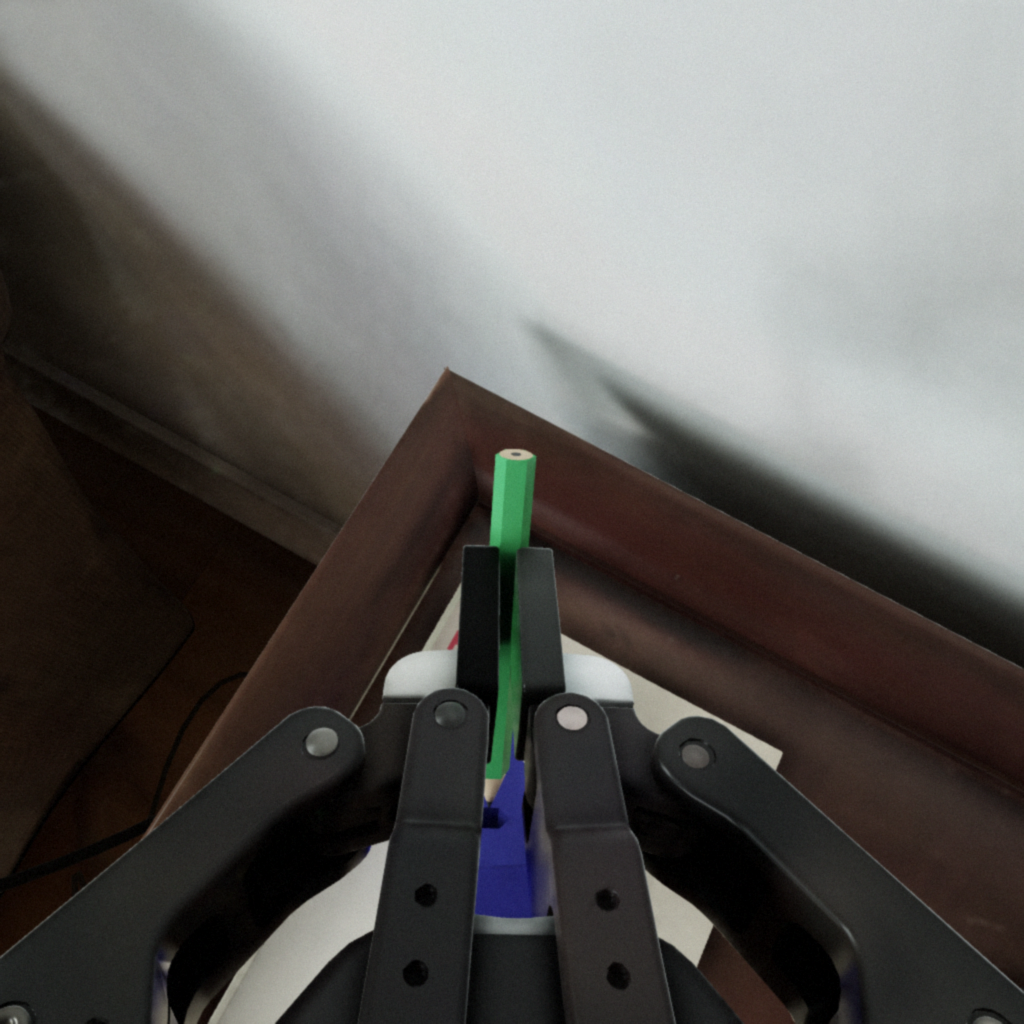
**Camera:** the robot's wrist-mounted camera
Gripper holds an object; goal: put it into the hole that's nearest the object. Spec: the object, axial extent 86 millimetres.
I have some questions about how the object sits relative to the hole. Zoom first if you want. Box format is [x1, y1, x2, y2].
[410, 680, 600, 870]
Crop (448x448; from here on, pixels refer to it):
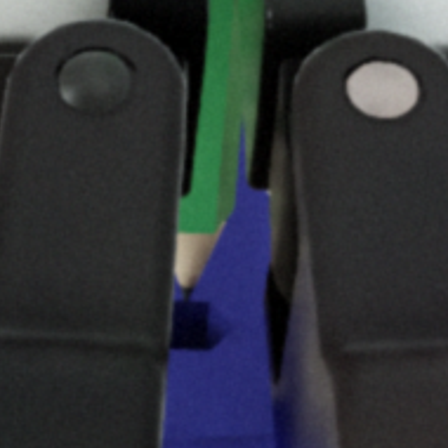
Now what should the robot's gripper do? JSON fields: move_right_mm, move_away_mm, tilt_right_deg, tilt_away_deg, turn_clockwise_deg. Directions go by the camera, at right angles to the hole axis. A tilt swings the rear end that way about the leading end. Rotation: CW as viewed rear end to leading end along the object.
{"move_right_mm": 0.3, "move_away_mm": -0.2, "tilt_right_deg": 0, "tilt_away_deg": 8, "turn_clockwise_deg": 0}
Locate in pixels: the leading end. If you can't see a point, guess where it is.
[186, 301]
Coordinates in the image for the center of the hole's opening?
[188, 324]
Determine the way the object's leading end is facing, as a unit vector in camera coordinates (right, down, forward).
[-0.07, 0.92, 0.38]
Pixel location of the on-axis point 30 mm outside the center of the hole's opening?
[207, 47]
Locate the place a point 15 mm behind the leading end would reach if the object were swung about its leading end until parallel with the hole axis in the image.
[195, 164]
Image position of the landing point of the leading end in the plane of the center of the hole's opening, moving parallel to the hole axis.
[184, 323]
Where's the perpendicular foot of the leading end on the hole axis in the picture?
[189, 302]
